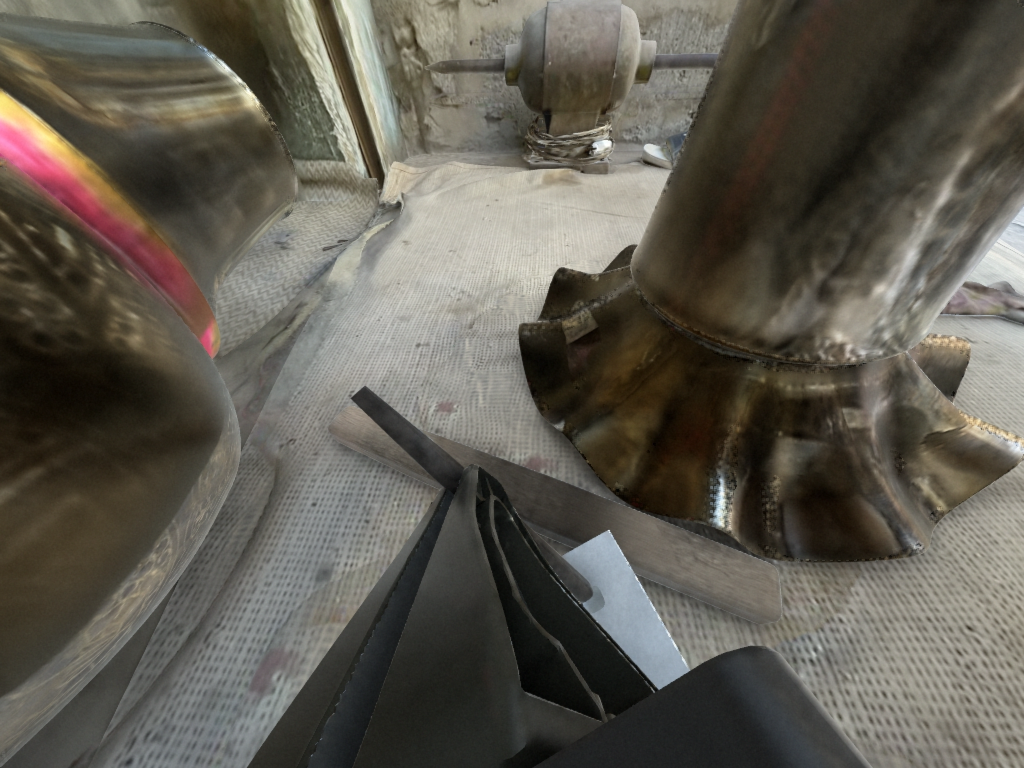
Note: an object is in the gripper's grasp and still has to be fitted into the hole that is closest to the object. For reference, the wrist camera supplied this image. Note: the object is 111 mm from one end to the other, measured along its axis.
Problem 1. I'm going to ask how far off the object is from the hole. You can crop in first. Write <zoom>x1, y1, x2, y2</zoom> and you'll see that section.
<zoom>540, 520, 640, 620</zoom>
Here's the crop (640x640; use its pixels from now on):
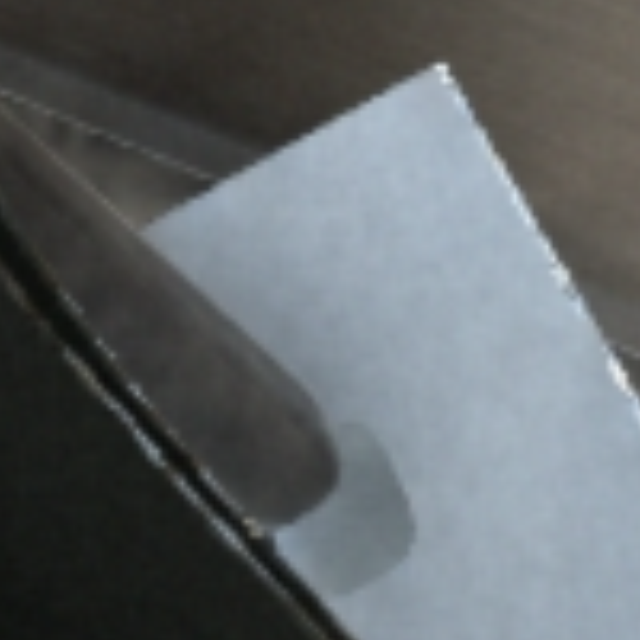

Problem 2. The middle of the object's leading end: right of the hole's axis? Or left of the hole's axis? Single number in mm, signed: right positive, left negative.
-1.3

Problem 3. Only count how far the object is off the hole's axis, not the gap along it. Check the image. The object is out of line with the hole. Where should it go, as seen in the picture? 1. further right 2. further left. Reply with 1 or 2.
1

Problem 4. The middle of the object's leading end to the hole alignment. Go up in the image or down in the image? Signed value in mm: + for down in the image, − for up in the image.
1.4

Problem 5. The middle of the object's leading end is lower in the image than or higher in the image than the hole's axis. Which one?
higher

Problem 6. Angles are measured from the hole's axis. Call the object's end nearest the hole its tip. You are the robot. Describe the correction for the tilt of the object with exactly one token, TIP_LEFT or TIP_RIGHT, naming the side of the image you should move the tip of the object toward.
TIP_LEFT

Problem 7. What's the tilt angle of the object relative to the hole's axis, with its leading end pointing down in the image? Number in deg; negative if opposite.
8

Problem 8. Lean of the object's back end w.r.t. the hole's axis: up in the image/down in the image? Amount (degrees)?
up, 8°
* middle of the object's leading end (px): (291, 465)
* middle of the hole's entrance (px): (336, 508)
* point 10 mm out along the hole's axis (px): (282, 445)
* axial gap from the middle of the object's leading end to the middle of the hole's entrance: 3.7 mm
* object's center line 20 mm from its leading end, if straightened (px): (174, 328)
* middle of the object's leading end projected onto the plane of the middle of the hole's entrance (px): (311, 487)
